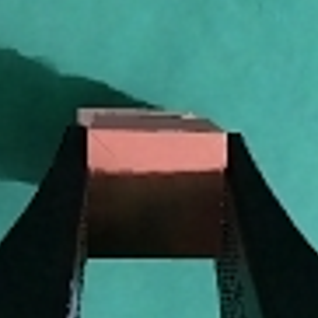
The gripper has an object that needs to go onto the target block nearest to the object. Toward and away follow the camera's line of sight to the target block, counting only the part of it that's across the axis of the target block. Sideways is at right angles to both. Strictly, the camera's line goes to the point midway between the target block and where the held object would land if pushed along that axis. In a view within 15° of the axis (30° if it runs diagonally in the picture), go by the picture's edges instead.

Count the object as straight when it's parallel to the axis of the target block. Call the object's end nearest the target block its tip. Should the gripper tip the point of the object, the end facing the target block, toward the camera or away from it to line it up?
Toward the camera

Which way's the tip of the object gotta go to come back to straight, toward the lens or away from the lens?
Toward

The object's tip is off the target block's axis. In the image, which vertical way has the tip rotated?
Up

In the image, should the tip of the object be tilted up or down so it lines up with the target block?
down

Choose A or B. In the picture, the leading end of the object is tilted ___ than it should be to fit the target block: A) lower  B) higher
B
